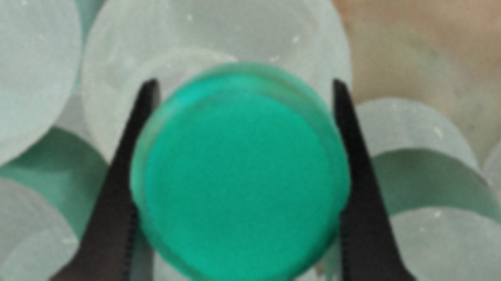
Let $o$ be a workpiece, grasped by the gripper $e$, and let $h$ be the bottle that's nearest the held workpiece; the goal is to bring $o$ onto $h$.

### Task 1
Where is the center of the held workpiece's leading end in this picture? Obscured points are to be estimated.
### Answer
(245, 159)
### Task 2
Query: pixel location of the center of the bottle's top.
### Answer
(183, 154)
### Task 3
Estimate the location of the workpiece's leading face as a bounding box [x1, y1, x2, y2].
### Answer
[148, 60, 344, 257]
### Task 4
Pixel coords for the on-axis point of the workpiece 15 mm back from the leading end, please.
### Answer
(239, 181)
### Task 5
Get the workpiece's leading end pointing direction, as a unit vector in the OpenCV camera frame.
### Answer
[0.11, 0.01, 0.99]
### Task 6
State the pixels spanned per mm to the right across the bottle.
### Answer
5.7
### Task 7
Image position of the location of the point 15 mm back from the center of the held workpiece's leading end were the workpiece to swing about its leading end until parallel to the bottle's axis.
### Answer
(239, 194)
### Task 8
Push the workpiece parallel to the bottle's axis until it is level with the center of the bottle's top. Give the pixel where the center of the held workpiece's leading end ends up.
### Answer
(249, 134)
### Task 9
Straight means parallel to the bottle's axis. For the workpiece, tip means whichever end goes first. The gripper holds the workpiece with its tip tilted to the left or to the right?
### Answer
The tip is tilted to the right.
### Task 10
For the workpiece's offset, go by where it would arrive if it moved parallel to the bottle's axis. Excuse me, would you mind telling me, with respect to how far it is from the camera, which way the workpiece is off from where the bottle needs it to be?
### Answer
Too near the camera
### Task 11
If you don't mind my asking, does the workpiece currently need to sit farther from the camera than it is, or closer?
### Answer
farther
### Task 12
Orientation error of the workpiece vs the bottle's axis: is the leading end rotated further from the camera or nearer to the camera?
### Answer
Further
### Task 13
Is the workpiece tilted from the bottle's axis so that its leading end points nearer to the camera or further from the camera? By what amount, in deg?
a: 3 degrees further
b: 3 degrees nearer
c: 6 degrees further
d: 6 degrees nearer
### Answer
c
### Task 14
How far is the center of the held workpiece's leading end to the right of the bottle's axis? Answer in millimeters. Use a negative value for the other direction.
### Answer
10
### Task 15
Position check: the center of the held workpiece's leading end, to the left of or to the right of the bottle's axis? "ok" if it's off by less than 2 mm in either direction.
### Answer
Right
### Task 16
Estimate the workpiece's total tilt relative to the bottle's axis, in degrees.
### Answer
7 degrees
